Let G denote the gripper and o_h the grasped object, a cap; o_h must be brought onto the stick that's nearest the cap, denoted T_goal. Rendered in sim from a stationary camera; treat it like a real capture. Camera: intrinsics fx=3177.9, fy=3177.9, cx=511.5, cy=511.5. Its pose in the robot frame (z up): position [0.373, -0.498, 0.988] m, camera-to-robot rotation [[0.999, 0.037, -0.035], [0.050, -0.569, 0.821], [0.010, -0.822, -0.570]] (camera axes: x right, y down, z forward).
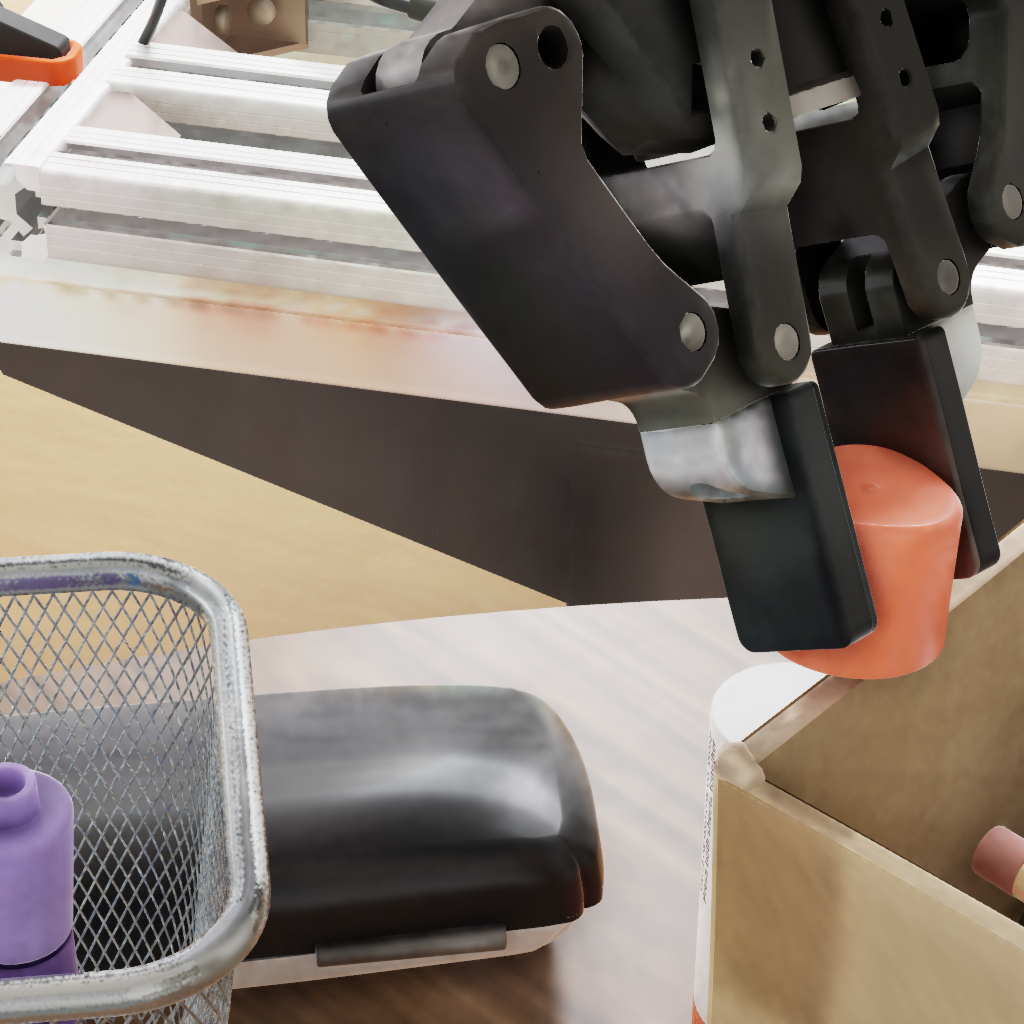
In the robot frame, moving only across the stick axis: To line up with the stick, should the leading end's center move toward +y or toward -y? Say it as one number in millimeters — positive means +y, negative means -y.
14.8
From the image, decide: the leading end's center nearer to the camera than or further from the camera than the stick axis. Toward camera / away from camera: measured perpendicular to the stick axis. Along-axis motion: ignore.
nearer
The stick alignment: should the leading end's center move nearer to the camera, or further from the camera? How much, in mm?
14.3 mm further
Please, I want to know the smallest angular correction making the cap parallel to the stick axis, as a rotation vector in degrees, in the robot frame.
[5, -3, 0]
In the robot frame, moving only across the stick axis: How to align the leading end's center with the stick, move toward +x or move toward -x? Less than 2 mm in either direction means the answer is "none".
-x
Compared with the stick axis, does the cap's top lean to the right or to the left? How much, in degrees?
2° right
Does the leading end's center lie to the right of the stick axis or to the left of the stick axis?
right
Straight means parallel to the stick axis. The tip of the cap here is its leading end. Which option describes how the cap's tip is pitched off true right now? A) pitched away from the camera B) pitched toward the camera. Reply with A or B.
B
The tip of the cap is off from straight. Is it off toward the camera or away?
toward
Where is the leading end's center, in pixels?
(850, 630)
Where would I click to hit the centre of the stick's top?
(793, 711)
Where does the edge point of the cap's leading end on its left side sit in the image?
(757, 619)
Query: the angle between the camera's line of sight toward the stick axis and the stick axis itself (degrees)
52
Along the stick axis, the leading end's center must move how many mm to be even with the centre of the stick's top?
27.6 mm
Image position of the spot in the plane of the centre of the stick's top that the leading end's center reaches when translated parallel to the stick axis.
(838, 773)
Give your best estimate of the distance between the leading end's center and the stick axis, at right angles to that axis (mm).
16.2
